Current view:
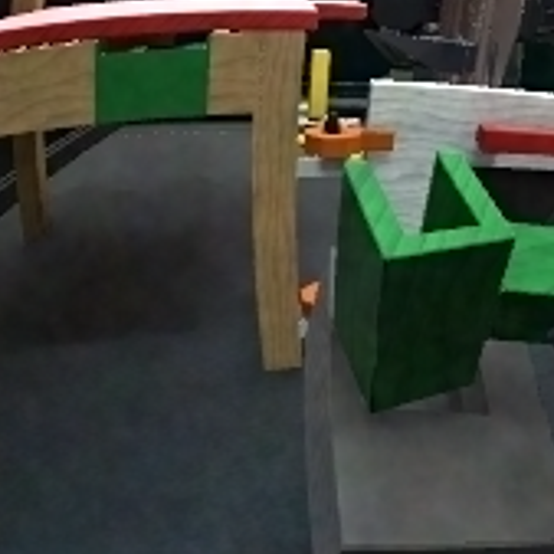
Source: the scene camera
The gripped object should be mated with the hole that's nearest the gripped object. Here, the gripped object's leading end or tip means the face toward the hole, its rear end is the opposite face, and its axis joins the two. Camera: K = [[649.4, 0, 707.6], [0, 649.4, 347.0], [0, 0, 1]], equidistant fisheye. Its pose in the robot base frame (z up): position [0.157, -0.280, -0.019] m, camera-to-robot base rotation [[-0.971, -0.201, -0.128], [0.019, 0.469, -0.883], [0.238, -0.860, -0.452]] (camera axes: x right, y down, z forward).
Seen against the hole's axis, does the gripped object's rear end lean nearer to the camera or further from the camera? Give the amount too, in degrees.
4° nearer
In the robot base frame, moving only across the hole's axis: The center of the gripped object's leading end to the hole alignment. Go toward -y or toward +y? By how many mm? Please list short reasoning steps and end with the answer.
Move to the right ≈ 4.3 mm, along [-0.93, -0.15, -0.34]
Move further from the camera ≈ 6.4 mm, along [0.08, -0.97, 0.22]
y: 4.3 × -0.15 + 6.4 × -0.97 = -6.9 mm
Answer: 6.9 mm -y
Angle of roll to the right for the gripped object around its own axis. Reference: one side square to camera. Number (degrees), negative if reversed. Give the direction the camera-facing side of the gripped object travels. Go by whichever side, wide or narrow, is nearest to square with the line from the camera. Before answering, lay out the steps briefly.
Across its leading end, its midline runs from (347, 360) to (447, 335)
Square to the camera, that would run from (345, 340) to (451, 354)
So it's rolled about 27° to the right
Answer: +27
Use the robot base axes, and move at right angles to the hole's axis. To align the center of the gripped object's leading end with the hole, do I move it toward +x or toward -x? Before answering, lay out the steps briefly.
Move to the right ≈ 4.3 mm, along [-0.93, -0.15, -0.34]
Move further from the camera ≈ 6.4 mm, along [0.08, -0.97, 0.22]
x: 4.3 × -0.93 + 6.4 × 0.08 = -3.5 mm
Answer: -x
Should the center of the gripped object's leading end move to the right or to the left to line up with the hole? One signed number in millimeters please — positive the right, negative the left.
+4.3
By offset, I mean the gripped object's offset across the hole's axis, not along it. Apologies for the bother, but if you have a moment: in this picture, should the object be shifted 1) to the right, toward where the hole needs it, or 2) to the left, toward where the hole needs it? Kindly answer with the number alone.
1
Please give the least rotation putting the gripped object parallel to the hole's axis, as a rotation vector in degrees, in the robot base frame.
[5, -9, 4]
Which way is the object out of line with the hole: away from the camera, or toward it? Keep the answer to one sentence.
It is out of line toward the camera.
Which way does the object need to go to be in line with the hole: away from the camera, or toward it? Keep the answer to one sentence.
It needs to go away from the camera.
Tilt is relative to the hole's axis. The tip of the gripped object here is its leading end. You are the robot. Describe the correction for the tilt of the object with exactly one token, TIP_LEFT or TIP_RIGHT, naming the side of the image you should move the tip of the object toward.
TIP_LEFT
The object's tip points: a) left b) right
b
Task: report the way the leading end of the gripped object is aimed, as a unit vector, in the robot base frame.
[0.20, -0.27, -0.94]
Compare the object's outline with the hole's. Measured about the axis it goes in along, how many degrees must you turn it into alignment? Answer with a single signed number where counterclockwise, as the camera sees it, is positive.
-16 degrees
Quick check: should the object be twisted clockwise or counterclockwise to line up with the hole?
clockwise
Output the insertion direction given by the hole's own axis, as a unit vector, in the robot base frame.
[0.36, -0.17, -0.91]
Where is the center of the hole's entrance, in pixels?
(419, 347)
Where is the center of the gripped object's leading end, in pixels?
(398, 347)
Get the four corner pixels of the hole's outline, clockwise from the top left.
(356, 282), (467, 301), (490, 415), (362, 405)
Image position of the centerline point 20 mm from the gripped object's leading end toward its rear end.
(408, 278)
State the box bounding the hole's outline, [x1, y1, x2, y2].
[356, 282, 490, 415]
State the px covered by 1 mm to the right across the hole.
4.4
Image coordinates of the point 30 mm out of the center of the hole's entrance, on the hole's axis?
(467, 248)
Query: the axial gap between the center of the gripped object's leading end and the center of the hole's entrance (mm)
3.9
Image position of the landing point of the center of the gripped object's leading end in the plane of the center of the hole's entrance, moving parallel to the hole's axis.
(393, 359)
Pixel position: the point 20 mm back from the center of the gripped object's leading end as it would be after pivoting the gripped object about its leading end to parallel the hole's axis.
(427, 280)
